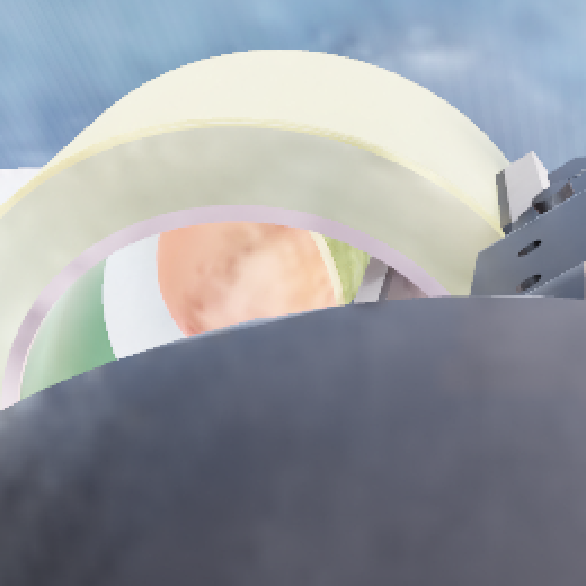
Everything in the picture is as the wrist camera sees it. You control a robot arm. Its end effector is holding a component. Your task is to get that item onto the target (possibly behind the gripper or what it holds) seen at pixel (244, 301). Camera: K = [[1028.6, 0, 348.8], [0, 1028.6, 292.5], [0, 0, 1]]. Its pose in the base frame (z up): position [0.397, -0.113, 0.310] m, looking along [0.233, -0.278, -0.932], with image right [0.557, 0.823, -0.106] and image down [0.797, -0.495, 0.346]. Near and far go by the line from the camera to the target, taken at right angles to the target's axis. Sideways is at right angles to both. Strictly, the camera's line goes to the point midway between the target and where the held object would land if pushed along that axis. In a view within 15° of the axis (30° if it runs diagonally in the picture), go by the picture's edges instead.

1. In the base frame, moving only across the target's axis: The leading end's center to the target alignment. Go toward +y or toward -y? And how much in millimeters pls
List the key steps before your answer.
Move to the right ≈ -9.4 mm, along [0.87, 0.50, 0.00]
Move away from the viewer ≈ 4.8 mm, along [0.50, -0.87, 0.00]
y: -9.4 × 0.5 + 4.8 × -0.87 = -8.9 mm
So: -y, 8.9 mm

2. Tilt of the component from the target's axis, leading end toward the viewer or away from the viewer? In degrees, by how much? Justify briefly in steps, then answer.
If it were straight, the component would be seen about 24° from end-on
It's seen about 26° from end-on
Its tail end leans 26 - 24 = 2° away from the viewer, so its leading end points toward the viewer
So: Toward, 2 deg

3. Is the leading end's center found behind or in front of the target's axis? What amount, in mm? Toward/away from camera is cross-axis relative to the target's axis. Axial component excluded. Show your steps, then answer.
Leading end at (290, 315), target at (244, 301)
Gap along the axis ≈ 7.4 mm
Pushed straight on, it lands at (295, 302)
Its miss has a component of 21.6 px toward the viewer
Scale that way ≈ 4.52 px/mm
Offset = 21.6 / 4.52 = 4.8 mm
So: In front, 4.8 mm

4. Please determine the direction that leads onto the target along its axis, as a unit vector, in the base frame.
[0.00, 0.00, -1.00]

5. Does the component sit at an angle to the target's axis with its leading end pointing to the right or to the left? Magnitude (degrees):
Left, 4 deg

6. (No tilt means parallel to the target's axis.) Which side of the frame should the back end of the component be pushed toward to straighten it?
Left

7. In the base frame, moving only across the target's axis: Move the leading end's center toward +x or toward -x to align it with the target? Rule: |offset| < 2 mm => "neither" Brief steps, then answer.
Move to the right ≈ -9.4 mm, along [0.87, 0.50, 0.00]
Move away from the viewer ≈ 4.8 mm, along [0.50, -0.87, 0.00]
x: -9.4 × 0.87 + 4.8 × 0.5 = -5.8 mm
So: -x

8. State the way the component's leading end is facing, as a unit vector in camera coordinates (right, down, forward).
[0.06, -0.41, 0.91]
